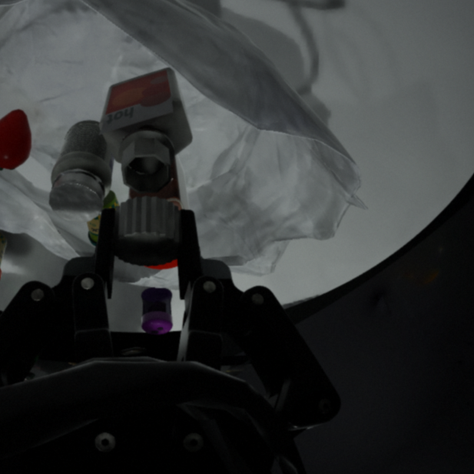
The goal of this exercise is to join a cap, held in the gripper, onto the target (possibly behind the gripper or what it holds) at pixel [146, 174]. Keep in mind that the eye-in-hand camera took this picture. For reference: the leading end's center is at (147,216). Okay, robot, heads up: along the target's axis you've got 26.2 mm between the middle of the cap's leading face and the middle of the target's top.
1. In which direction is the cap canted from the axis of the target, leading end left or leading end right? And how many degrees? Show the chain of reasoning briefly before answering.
Leading end at (147,216)
10 mm back along its center line: (147,234)
If it were straight, that would be at (147,232)
The difference has a component of 0.3 px left
At about 2.17 px/mm, that's 0.3 / 2.17 = 0.1 mm
Its rear end leans asin(0.1 / 10) = 1° that way, so its leading end points right
Answer: 1 deg right
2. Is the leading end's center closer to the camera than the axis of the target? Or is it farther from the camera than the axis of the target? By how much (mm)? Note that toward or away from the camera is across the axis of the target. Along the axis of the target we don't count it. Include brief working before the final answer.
Leading end at (147,216), target at (146,174)
Gap along the axis ≈ 26.2 mm
Pushed straight on, it lands at (147,182)
Its miss has a component of 8.1 px farther from the camera
Scale that way ≈ 1.47 px/mm
Offset = 8.1 / 1.47 = 5.5 mm
Answer: 5.5 mm farther
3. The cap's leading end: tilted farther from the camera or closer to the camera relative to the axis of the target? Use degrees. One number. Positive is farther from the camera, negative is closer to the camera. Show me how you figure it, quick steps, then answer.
Leading end at (147,216)
10 mm back along its center line: (147,234)
If it were straight, that would be at (147,232)
The difference has a component of 2.8 px farther from the camera
At about 1.46 px/mm, that's 2.8 / 1.46 = 1.9 mm
Its rear end leans asin(1.9 / 10) = 11° that way, so its leading end points closer to the camera
Answer: -11
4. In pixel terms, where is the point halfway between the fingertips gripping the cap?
(146,221)
